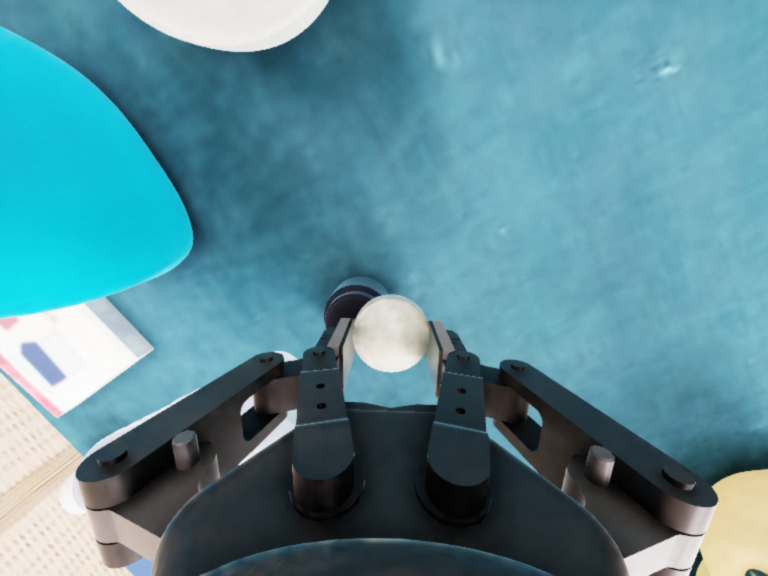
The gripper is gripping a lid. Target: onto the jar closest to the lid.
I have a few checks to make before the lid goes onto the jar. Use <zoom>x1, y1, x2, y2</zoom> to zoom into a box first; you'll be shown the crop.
<zoom>280, 260, 470, 450</zoom>
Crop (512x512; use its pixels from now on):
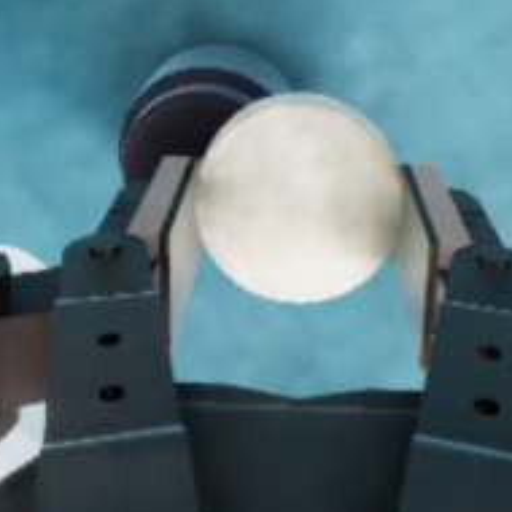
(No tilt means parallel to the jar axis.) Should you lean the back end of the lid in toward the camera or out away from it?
away
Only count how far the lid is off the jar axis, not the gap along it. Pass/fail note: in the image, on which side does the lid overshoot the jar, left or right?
Right
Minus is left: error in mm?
20 mm
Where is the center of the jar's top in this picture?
(201, 173)
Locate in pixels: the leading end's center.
(298, 188)
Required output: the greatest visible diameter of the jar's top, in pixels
164
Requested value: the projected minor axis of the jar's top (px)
150
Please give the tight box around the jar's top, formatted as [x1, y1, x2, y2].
[120, 95, 282, 247]
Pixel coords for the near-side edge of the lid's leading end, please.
(317, 93)
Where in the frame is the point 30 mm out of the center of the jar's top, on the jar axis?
(178, 239)
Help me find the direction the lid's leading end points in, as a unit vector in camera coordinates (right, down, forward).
[0.03, -0.19, 0.98]
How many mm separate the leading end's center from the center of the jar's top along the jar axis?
5 mm
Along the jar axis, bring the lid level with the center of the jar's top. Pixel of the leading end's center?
(299, 178)
